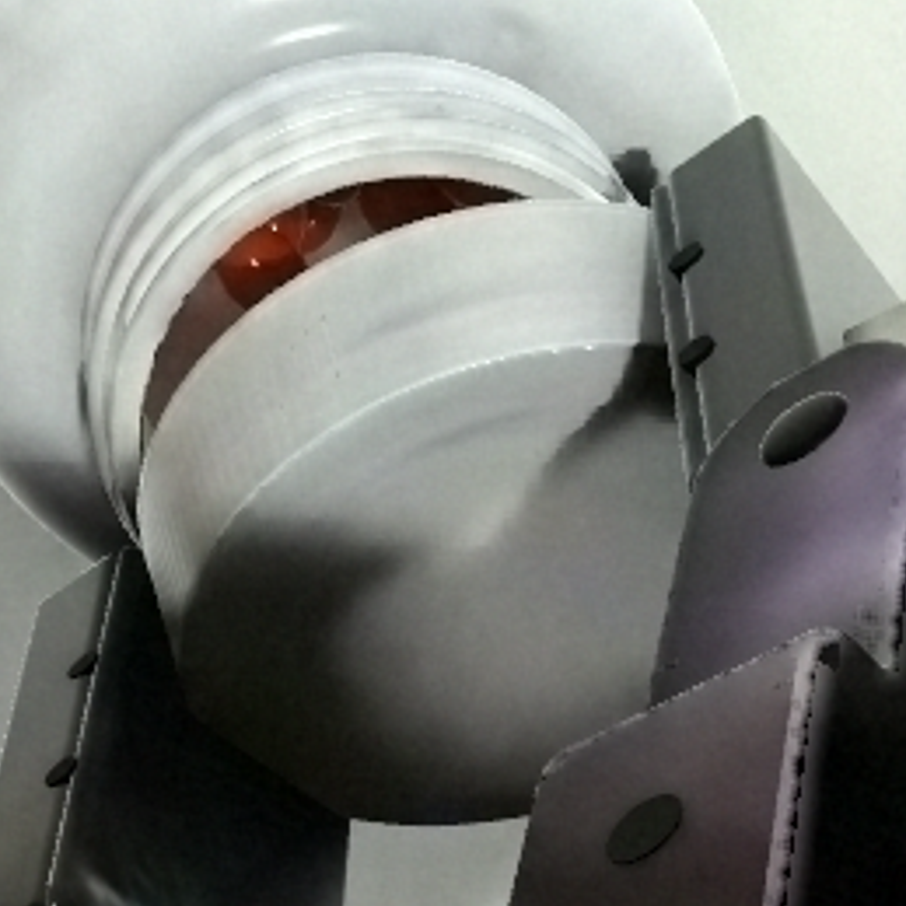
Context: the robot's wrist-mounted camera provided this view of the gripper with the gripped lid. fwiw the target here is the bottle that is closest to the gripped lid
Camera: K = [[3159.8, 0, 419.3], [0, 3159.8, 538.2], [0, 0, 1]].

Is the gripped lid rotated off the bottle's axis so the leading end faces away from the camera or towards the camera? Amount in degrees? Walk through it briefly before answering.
If it were straight, the gripped lid would be seen about 29° from end-on
It's seen about 48° from end-on
Its back end leans 48 - 29 = 19° away from the camera, so its leading end points towards the camera
So: 19 deg towards
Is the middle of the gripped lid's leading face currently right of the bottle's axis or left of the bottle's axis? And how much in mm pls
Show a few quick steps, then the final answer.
Leading end at (481, 461), bottle at (404, 424)
Gap along the axis ≈ 7.0 mm
Pushed straight on, it lands at (460, 409)
Its miss has a component of 57.8 px right
Scale that way ≈ 16.9 px/mm
Offset = 57.8 / 16.9 = 3.4 mm
So: 3.4 mm right
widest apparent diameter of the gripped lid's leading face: 697 px
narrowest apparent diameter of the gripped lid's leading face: 464 px
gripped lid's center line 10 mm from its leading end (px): (525, 590)
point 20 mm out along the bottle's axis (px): (463, 587)
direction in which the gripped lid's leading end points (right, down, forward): [-0.23, -0.72, 0.65]
